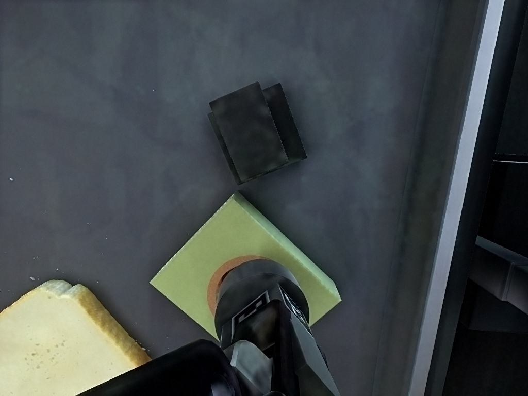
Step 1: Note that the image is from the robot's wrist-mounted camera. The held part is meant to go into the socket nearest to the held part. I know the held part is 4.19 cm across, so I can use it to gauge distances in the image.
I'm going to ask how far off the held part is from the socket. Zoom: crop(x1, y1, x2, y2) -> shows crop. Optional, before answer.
crop(130, 136, 390, 396)
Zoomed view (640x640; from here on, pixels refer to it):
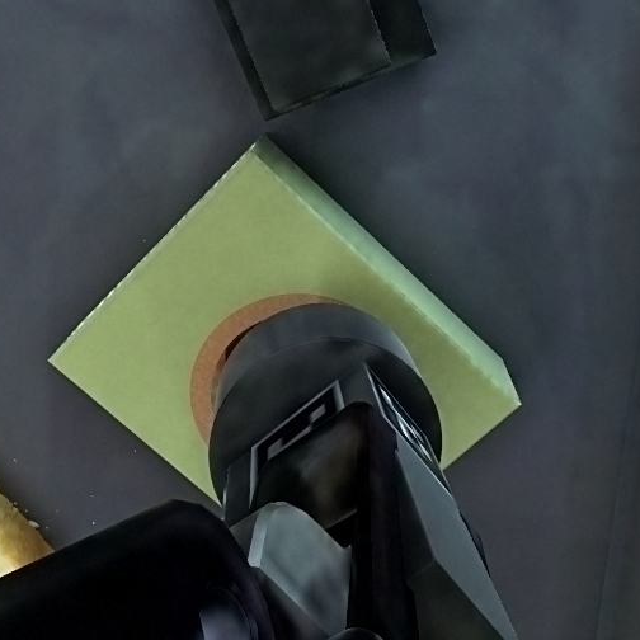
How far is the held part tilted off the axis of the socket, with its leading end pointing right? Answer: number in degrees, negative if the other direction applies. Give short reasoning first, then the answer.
Leading end at [318, 400]
30 mm back along its center line: [335, 491]
If it were straight, that would be at [308, 509]
The difference has a component of 24.4 px right
At about 6.23 px/mm, that's 24.4 / 6.23 = 3.9 mm
Its back end leans asin(3.9 / 30) = 7° that way, so its leading end points left
So: -7
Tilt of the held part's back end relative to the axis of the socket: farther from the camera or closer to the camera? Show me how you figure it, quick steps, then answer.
If it were straight, the held part would be seen about 33° from end-on
It's seen about 27° from end-on
Its back end leans 33 - 27 = 6° closer to the camera, so its leading end points farther from the camera
So: Closer
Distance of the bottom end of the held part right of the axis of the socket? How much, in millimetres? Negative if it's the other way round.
3.9
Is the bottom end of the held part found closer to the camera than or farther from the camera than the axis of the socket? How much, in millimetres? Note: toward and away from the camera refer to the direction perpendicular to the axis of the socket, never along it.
Closer, 13.9 mm
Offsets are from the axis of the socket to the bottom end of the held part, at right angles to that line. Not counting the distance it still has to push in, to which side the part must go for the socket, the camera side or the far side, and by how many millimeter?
To the far side, 13.9 mm.
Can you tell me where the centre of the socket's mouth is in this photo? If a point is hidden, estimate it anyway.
[301, 398]
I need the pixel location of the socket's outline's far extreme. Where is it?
[292, 477]
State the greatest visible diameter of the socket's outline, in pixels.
183 px
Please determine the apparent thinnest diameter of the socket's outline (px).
163 px
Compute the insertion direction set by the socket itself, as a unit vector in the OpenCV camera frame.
[0.04, -0.21, 0.98]
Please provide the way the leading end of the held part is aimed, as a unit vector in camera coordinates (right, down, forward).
[-0.11, -0.10, 0.99]
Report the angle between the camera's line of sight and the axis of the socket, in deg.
33 degrees
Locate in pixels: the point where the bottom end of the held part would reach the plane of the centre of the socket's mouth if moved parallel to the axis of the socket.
[323, 348]
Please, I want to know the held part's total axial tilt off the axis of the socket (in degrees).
10 degrees
